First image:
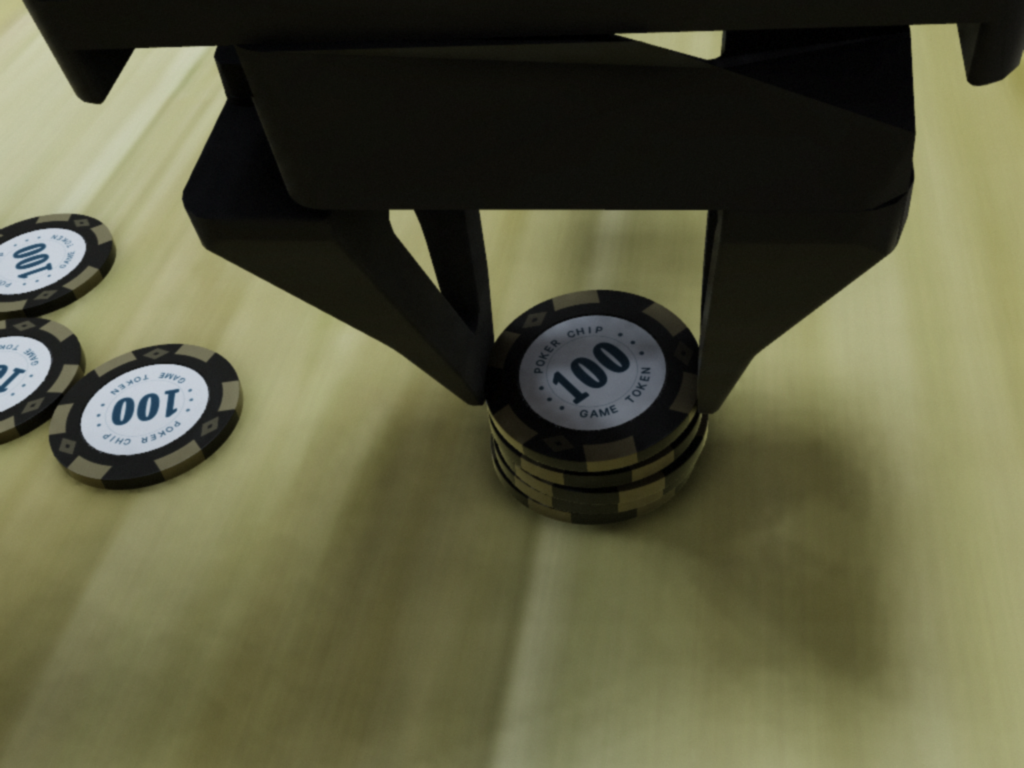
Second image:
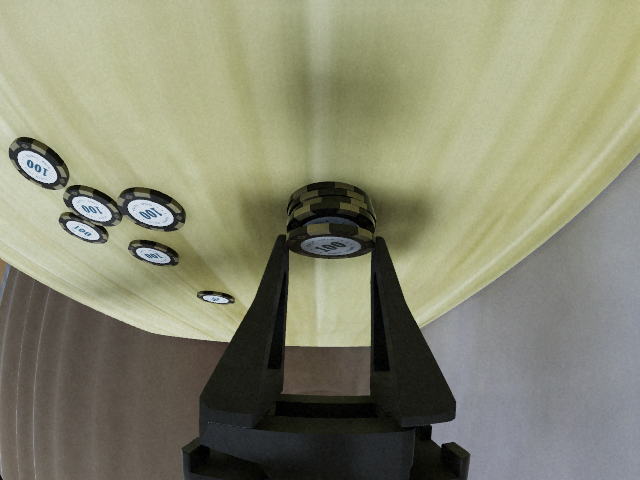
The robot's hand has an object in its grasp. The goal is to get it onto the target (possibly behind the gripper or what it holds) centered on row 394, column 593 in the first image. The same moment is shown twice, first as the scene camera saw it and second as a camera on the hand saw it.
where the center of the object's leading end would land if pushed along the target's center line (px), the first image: (594, 395)
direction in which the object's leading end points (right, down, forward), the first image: [0.13, 0.61, 0.78]
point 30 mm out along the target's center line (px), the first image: (585, 268)
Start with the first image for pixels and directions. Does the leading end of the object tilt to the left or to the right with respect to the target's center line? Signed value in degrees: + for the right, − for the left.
+2
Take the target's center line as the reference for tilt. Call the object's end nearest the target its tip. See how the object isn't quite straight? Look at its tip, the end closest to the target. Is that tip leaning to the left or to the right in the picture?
Right
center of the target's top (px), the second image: (330, 232)
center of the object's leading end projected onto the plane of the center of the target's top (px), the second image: (330, 232)
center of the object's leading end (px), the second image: (330, 240)
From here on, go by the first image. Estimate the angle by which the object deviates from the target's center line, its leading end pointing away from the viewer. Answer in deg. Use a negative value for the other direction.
+8
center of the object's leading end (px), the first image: (593, 381)
